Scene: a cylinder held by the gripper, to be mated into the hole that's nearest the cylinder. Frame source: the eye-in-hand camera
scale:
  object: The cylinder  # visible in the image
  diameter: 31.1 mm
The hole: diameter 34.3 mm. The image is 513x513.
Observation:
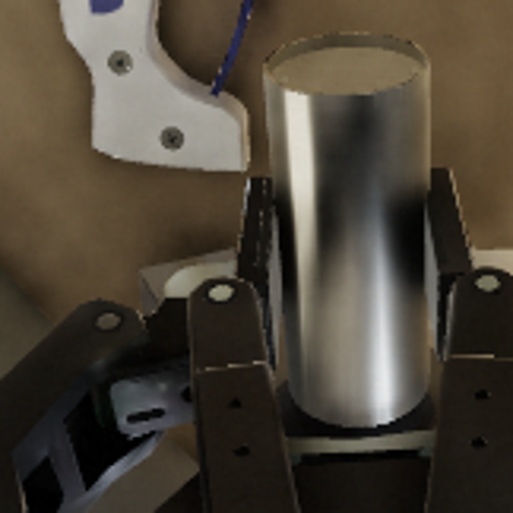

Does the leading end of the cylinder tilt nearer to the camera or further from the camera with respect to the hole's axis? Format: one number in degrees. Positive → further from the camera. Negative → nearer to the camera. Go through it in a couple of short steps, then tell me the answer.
If it were straight, the cylinder would be seen about 55° from end-on
It's seen about 49° from end-on
Its back end leans 55 - 49 = 6° nearer to the camera, so its leading end points further from the camera
Final answer: 6

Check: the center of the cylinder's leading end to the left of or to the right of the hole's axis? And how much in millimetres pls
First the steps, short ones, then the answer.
Leading end at (359, 380), hole at (348, 408)
Gap along the axis ≈ 9.1 mm
Pushed straight in, it lands at (360, 412)
Its miss has a component of 11.2 px to the right
Scale that way ≈ 4.39 px/mm
Offset = 11.2 / 4.39 = 2.6 mm
Final answer: 2.6 mm right
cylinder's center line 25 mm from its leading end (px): (355, 291)
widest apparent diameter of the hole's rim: 150 px
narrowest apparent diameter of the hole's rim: 87 px
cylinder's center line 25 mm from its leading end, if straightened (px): (355, 285)
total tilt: 5°
